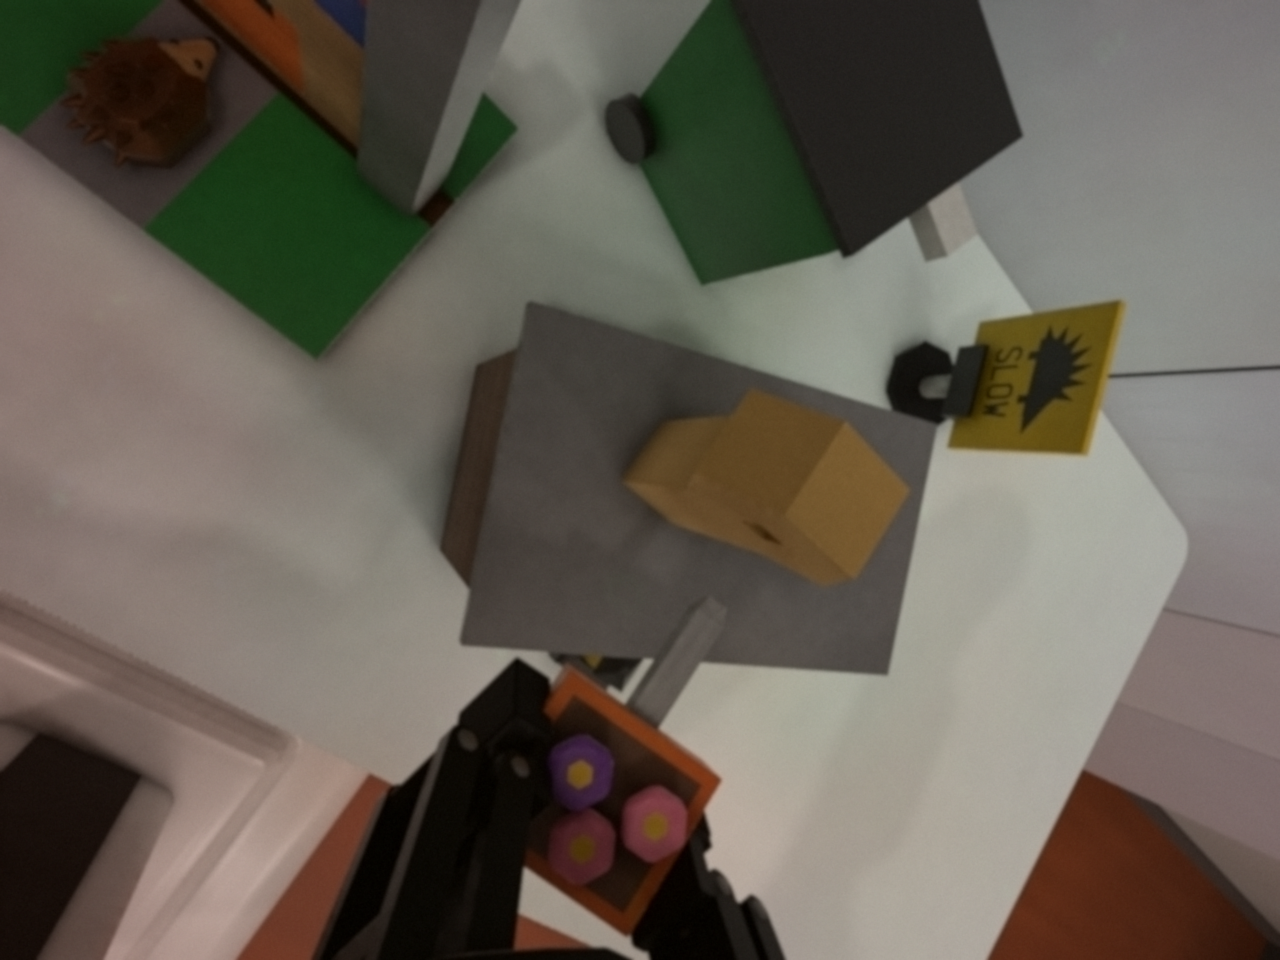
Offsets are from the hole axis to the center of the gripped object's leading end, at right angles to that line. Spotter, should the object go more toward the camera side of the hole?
No
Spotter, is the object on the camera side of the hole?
Yes
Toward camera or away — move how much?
17.3 mm away from the camera.
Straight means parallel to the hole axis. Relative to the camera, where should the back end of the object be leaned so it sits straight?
Away from the camera
